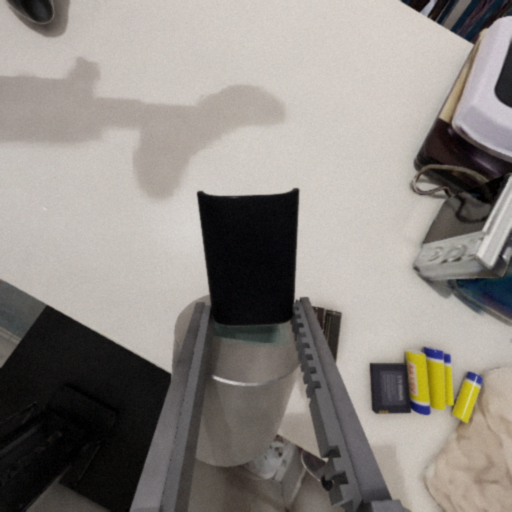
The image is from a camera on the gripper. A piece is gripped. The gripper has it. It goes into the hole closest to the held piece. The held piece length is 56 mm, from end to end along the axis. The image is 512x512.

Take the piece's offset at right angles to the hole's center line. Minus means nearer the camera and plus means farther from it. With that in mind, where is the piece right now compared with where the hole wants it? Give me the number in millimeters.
-7.1 mm
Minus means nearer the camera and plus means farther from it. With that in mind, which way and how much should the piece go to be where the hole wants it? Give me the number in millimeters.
+7.1 mm
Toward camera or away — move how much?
7.1 mm away from the camera.
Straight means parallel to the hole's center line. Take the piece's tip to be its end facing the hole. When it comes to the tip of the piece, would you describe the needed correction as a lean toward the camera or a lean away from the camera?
Toward
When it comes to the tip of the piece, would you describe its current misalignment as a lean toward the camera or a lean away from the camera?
Away
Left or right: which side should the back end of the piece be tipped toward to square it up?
Right
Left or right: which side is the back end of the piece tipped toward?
Left
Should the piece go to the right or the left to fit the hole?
It should go to the left.
